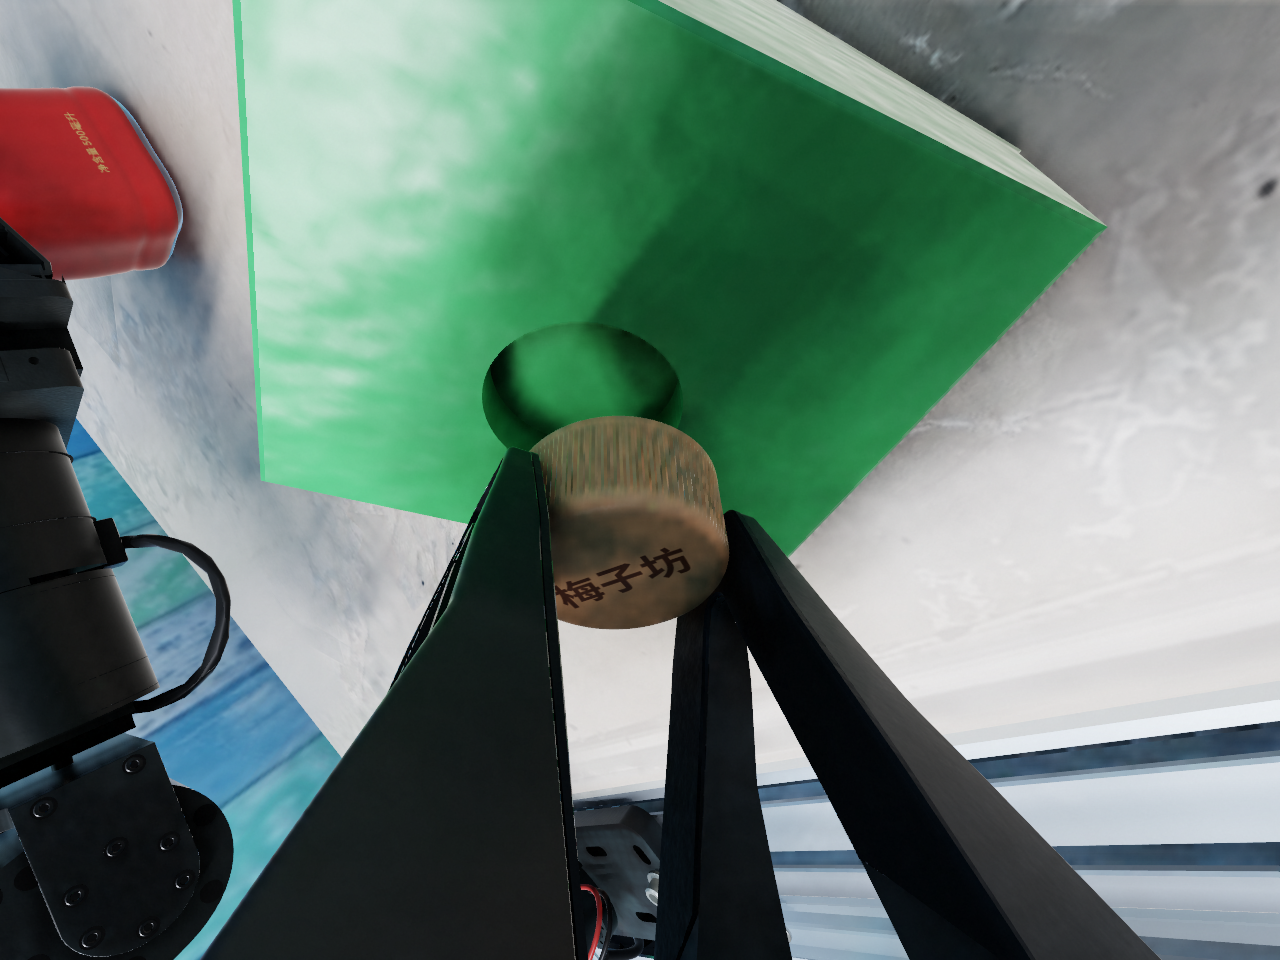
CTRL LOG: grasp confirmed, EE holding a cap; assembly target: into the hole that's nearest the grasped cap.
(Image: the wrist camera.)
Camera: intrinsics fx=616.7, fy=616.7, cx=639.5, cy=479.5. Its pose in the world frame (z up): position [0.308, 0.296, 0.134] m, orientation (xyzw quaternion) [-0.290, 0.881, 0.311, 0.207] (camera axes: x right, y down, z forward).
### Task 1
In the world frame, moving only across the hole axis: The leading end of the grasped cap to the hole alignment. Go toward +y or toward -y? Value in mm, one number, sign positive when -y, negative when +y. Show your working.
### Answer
Move to the right ≈ -5.4 mm, along [-0.74, -0.32, -0.58]
Move away from the viewer ≈ -3.2 mm, along [-0.25, 0.95, -0.20]
y: -5.4 × -0.32 + -3.2 × 0.95 = -1.3 mm
Final answer: +1.3
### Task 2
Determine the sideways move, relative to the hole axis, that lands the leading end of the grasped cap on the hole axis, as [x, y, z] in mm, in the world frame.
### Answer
[4.8, -1.3, 3.8]
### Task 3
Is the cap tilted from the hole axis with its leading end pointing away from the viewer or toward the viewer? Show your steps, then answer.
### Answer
If it were straight, the cap would be seen about 48° from end-on
It's seen about 47° from end-on
Its back end leans 48 - 47 = 1° toward the viewer, so its leading end points away from the viewer
Final answer: away
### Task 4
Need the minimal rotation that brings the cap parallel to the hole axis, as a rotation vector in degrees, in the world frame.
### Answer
[-1, 0, -1]
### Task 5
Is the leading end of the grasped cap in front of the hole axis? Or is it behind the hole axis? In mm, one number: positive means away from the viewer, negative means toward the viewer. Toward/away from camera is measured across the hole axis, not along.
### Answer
+3.2
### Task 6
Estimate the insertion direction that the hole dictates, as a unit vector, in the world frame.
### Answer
[0.62, 0.00, -0.79]
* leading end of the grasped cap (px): (616,492)
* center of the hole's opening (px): (583,408)
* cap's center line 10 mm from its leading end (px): (618,545)
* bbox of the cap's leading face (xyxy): [515, 414, 716, 554]
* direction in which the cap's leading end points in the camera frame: [-0.05, -0.71, 0.70]
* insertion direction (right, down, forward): [-0.03, -0.73, 0.68]
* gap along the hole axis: 15.3 mm
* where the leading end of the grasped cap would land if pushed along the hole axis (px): (616,424)
